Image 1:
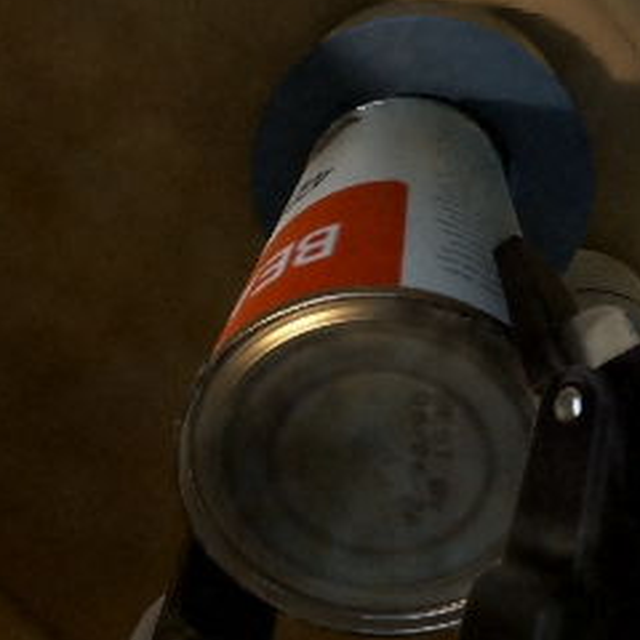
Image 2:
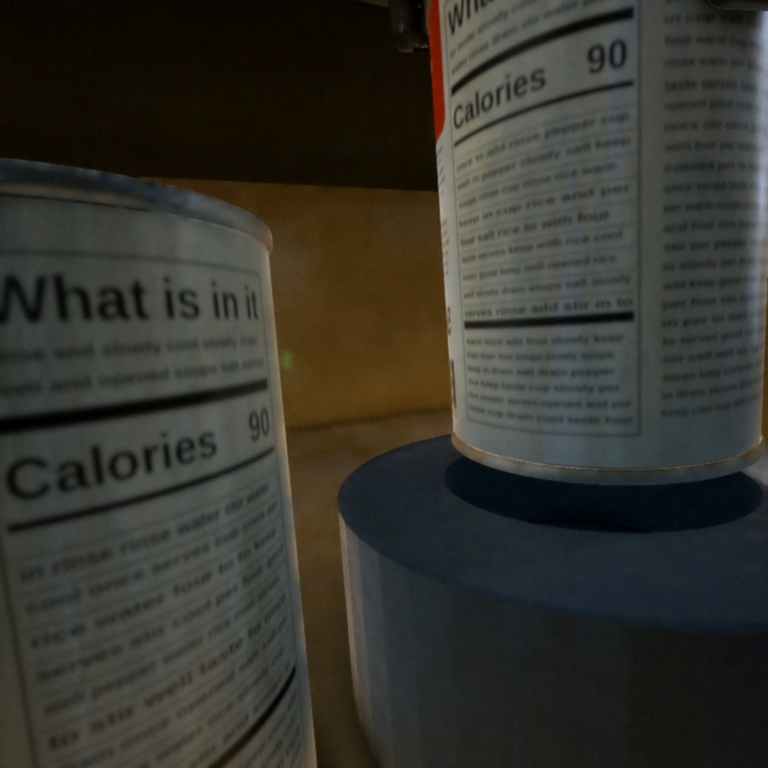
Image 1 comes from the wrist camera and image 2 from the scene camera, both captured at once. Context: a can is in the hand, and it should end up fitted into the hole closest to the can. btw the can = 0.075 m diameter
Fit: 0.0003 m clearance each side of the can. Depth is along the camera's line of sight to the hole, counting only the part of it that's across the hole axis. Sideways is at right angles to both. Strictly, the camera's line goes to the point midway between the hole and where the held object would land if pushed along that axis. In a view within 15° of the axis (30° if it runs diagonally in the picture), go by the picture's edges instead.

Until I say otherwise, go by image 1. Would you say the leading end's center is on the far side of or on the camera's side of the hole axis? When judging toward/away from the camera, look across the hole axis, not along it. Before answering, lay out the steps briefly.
Image 1: leading end at [405, 193], hole at [418, 187]
Image 2: leading end at [588, 434], hole at [583, 473]
Let g be the gap along the axis, d the offset away from image 1's camera, and s the offset to the right in image 1
s ≈ -4.5 mm
In image 1 it looks 3.1 mm out along the axis: 0.44 g + 0.9 d + 0.02 s = 3.1
In image 2 it looks 10.5 mm out along the axis: 0.96 g + 0.02 d - 0.29 s = 10.5
Solving: g = 9.6 mm, d = -1.1 mm
=> Camera's side
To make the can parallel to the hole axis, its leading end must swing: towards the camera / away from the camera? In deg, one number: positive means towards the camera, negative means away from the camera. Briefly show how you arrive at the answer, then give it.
If it were straight, the can would be seen about 27° from end-on
It's seen about 27° from end-on
Its rear end leans 27 - 27 = 0°
=> 0
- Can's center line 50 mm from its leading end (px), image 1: [397, 274]
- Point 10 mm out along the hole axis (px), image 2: [582, 437]
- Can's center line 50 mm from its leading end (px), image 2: [585, 248]
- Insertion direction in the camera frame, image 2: [0.07, 0.99, 0.10]
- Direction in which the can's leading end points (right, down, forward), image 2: [0.08, 0.99, 0.15]
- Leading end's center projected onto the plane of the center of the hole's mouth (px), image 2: [589, 468]
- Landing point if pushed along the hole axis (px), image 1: [407, 182]
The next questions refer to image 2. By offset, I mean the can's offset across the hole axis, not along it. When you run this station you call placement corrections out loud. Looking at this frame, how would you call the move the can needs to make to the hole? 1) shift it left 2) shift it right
1
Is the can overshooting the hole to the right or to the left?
right
